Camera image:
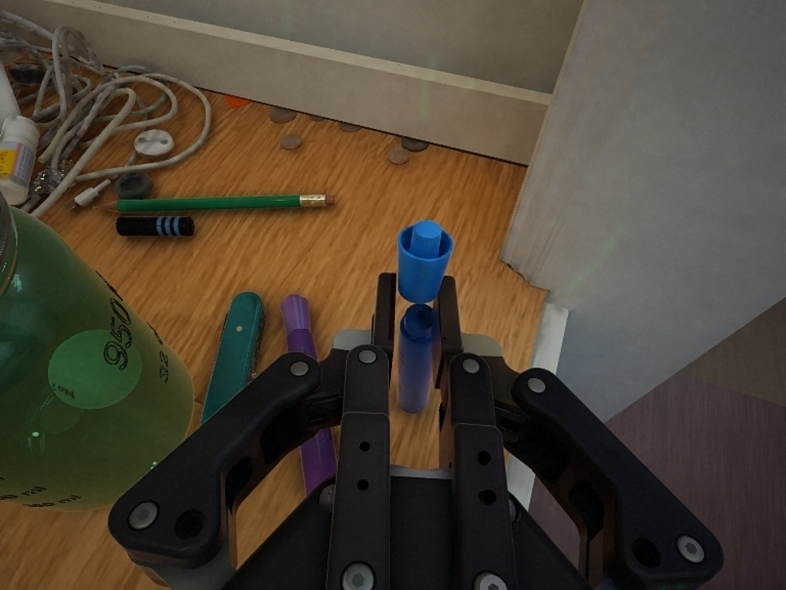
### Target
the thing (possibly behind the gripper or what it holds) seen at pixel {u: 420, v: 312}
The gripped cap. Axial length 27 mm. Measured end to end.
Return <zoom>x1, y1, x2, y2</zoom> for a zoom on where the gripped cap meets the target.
<zoom>340, 210, 490, 360</zoom>
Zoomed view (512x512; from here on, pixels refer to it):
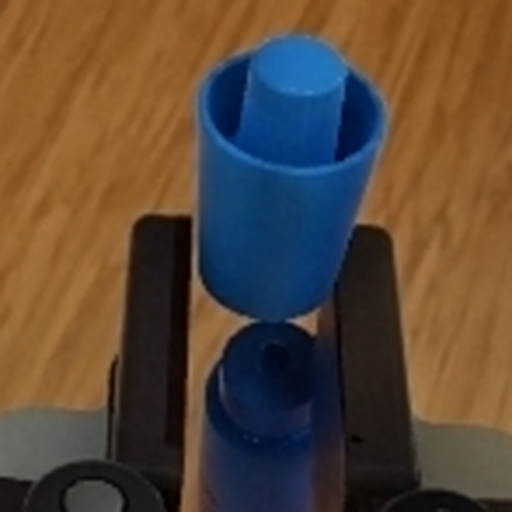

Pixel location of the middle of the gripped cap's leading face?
[266, 270]

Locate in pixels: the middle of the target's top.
[274, 350]

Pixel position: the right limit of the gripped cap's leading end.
[336, 279]

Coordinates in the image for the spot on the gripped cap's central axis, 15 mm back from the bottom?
[283, 163]

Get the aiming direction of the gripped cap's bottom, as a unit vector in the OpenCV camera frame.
[-0.07, 0.67, 0.73]

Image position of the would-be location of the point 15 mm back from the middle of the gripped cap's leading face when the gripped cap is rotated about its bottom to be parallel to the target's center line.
[273, 186]

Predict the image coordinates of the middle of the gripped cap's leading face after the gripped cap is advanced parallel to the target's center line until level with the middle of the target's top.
[259, 361]

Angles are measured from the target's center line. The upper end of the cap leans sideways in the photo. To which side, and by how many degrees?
Right, 3°

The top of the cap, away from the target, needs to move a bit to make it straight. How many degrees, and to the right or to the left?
3° to the left

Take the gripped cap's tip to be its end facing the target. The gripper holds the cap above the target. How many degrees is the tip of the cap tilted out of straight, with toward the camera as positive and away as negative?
+11°

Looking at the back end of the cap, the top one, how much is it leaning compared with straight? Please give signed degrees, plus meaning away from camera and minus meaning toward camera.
+11°

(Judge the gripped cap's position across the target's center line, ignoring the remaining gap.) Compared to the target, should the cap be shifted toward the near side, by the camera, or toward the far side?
Toward the far side, 1.6 mm.

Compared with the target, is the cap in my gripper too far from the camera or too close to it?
It's too close to the camera.
